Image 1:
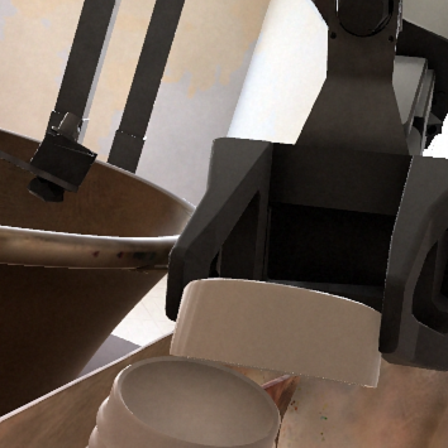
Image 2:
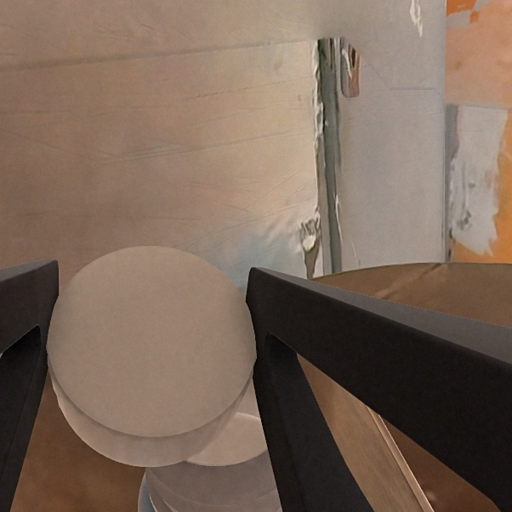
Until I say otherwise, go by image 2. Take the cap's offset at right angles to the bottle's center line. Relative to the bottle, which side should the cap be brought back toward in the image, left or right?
Right
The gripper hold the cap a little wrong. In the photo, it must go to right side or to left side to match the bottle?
Right side
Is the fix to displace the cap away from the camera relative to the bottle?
No
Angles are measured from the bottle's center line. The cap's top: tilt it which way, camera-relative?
Away from the camera.
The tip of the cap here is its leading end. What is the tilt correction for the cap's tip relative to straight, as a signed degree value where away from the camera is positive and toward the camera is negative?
-24°
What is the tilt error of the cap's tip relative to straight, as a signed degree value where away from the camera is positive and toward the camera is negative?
+24°
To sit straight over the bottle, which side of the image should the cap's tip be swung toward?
Right
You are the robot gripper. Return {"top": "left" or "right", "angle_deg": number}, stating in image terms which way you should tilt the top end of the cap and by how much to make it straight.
{"top": "left", "angle_deg": 11}
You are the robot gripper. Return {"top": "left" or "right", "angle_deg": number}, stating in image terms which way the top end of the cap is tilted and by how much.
{"top": "right", "angle_deg": 11}
